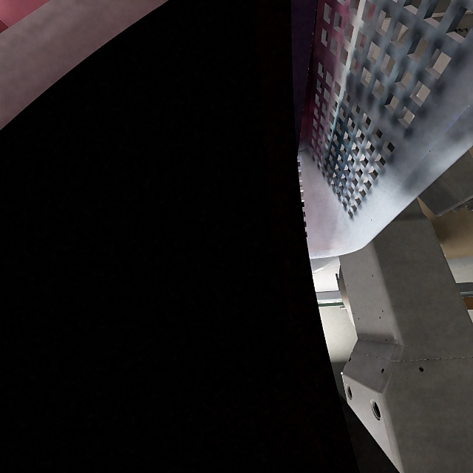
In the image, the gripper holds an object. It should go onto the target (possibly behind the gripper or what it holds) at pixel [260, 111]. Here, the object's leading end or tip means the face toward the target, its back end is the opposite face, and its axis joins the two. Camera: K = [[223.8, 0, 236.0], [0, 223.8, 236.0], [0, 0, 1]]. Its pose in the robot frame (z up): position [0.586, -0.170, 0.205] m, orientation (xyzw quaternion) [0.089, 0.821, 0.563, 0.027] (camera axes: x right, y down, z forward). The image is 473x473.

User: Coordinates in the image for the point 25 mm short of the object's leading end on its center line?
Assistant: (227, 310)

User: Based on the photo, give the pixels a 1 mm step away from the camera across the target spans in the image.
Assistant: 1.4

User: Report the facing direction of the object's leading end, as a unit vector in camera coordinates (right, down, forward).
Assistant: [-0.06, -0.87, 0.48]

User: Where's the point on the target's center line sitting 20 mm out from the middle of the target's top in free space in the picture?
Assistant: (263, 136)

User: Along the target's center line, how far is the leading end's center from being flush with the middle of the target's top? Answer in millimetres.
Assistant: 91 mm

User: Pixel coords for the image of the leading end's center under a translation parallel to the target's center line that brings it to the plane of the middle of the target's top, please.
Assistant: (220, 140)

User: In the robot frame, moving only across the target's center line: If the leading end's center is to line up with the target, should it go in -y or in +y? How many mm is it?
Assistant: 17 mm -y

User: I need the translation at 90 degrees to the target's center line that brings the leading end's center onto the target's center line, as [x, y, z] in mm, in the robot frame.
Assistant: [-29.9, -16.6, 0.0]

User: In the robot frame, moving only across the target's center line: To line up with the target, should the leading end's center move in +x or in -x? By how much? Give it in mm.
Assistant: 30 mm -x

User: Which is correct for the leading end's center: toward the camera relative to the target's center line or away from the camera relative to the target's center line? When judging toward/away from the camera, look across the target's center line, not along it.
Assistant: away

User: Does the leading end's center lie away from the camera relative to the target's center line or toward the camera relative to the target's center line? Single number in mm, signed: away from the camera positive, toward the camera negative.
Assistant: 19

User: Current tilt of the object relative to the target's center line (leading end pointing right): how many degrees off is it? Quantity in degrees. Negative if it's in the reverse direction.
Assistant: -1.0

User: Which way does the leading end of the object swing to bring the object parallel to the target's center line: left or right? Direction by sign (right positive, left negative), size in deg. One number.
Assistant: 1.0

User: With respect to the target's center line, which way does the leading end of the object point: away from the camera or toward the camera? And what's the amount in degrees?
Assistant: 7.3 degrees away
